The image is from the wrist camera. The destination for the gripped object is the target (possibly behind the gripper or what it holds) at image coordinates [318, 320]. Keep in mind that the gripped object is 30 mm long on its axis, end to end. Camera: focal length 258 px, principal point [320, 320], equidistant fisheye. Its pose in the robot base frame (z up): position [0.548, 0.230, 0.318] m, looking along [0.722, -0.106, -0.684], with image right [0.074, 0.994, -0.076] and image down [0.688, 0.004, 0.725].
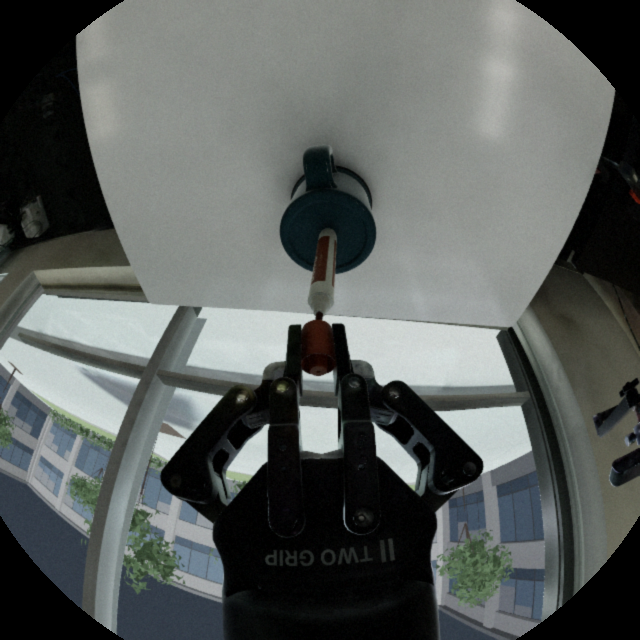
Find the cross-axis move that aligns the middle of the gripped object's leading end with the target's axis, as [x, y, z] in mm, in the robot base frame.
[1.5, 0.1, 0.0]
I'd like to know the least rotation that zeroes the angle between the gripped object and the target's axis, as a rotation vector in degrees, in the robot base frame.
[6, 4, 0]
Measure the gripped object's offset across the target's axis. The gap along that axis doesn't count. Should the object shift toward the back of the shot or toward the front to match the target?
Toward the back
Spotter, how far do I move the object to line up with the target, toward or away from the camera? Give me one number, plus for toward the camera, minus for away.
-1.5 mm
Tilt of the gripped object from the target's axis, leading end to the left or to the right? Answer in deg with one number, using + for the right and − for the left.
-6
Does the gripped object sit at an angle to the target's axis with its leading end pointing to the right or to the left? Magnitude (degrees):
Left, 6 degrees
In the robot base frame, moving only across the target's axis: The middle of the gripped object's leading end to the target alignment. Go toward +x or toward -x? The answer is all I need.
+x
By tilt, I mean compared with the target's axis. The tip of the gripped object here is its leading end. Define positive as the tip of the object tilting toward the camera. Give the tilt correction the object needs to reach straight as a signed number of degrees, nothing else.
5
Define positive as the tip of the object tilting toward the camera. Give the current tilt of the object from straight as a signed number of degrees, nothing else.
-5
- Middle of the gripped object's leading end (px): [317, 330]
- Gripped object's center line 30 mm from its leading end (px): [318, 370]
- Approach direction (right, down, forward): [0.08, -0.73, 0.68]
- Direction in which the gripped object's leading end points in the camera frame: [-0.03, -0.67, 0.74]
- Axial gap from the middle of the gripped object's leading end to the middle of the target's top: 9.8 mm
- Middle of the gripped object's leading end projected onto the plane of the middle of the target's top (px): [318, 318]
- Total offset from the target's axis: 1.5 mm
